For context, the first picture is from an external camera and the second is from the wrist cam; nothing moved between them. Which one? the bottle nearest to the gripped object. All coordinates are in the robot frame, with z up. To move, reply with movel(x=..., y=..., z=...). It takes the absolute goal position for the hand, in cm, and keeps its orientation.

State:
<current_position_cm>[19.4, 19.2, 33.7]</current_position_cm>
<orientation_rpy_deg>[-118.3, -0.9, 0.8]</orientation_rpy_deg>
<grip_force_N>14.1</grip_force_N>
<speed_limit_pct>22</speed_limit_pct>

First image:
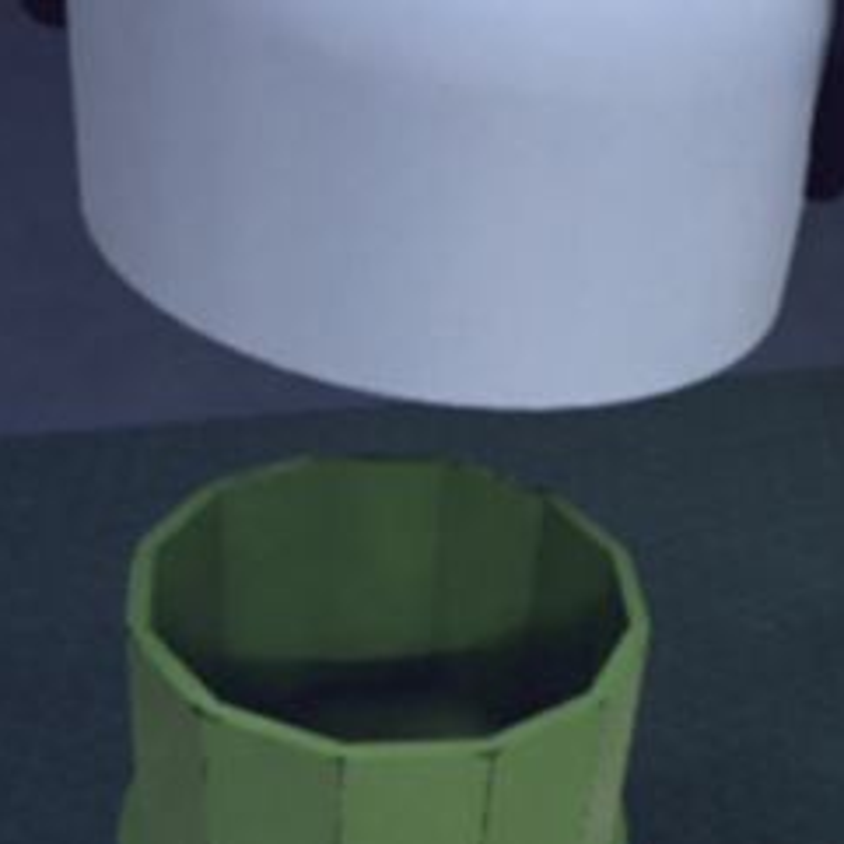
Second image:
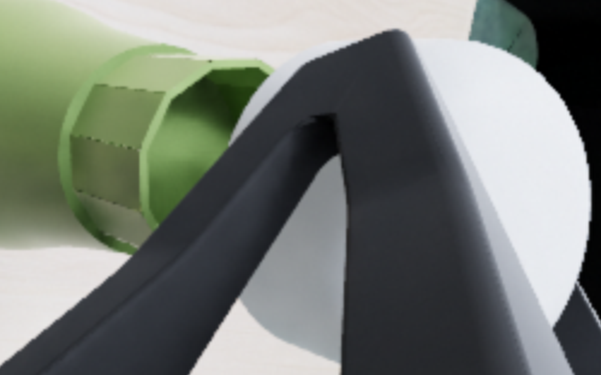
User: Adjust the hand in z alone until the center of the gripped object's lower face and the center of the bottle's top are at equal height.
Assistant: movel(x=19.4, y=19.2, z=30.7)
